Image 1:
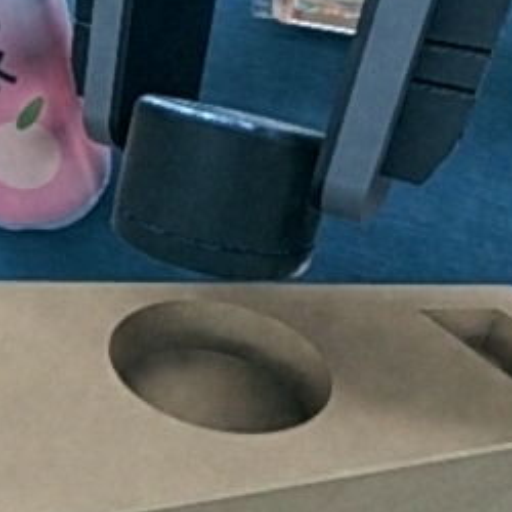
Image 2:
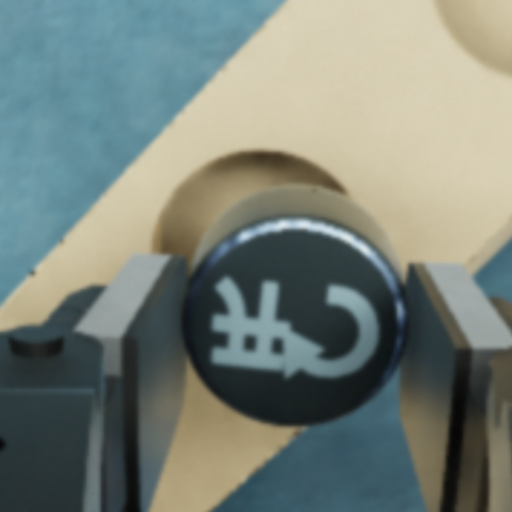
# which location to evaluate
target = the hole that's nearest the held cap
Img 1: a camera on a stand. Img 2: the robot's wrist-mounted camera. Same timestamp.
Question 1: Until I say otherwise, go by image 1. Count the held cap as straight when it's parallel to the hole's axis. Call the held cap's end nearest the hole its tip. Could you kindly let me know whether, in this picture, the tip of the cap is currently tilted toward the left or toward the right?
The tip is tilted toward the left.
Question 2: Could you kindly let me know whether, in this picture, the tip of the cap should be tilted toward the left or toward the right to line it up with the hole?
The tip should be tilted toward the right.
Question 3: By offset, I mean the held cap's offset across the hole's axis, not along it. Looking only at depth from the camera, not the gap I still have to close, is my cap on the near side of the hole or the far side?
It's on the far side.
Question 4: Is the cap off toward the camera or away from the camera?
away from the camera
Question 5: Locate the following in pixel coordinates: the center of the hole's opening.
x=221, y=353
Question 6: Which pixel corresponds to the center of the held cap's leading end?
x=211, y=240
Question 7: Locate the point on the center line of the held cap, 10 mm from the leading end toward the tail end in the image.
x=225, y=177
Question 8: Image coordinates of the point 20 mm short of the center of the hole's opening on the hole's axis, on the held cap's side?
x=246, y=239
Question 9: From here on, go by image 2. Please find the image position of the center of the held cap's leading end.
x=295, y=286
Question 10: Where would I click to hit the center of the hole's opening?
x=260, y=259
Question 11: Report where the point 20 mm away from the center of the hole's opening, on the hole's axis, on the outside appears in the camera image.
x=256, y=287
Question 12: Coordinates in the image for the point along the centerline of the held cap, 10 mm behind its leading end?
x=295, y=307
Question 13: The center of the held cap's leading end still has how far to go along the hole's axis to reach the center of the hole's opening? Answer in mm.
18.0 mm
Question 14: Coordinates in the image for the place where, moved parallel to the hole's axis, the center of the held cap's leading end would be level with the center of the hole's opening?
x=295, y=260
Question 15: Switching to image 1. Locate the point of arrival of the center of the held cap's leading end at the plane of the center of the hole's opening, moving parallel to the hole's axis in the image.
x=192, y=339
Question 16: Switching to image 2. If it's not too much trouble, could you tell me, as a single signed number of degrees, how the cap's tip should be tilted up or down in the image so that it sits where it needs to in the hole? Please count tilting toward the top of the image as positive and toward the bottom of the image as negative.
-2.9°
